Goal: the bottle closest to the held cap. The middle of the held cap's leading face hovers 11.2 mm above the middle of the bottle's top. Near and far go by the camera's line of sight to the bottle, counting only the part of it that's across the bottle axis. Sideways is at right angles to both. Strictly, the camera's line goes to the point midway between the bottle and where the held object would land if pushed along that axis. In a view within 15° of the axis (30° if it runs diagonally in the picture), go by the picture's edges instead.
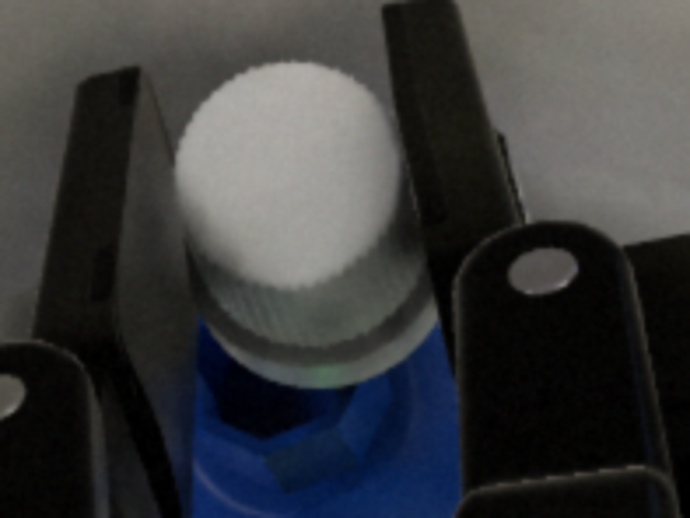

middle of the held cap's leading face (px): (321,252)
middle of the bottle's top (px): (272,353)
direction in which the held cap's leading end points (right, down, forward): [0.13, 0.48, 0.87]
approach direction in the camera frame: [0.19, 0.60, 0.78]
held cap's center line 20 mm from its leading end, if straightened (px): (274,149)
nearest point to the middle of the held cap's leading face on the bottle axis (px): (245,306)
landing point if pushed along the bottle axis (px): (344,301)
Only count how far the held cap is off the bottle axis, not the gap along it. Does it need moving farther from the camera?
No.
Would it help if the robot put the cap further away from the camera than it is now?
No
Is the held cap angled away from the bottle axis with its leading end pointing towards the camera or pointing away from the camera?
away
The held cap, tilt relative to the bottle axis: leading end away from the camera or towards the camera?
away
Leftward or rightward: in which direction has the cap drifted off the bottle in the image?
Rightward
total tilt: 9 degrees
